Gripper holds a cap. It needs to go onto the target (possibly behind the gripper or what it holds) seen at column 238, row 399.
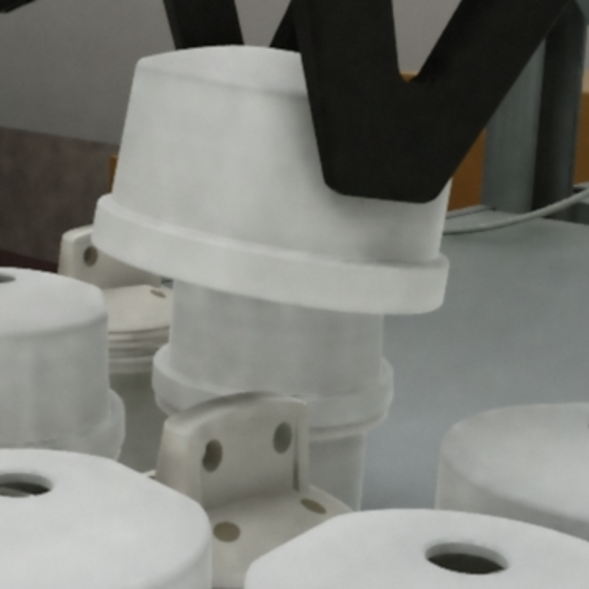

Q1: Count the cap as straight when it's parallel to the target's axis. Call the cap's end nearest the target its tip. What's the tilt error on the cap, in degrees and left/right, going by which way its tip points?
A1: 8° left
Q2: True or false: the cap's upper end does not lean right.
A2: false
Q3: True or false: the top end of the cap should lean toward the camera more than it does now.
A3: True
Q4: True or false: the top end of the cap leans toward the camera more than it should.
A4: False
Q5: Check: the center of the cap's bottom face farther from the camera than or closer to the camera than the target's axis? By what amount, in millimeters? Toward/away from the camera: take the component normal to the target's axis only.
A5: 1.1 mm closer
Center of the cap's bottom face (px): (263,269)
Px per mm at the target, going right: 6.8
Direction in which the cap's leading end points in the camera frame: [-0.15, 0.97, 0.18]
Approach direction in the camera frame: [-0.01, 0.98, 0.22]
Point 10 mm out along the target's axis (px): (241,334)
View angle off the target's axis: 72°
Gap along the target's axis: 20.3 mm
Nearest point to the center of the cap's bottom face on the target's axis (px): (243,266)
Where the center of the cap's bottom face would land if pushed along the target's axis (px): (257,403)
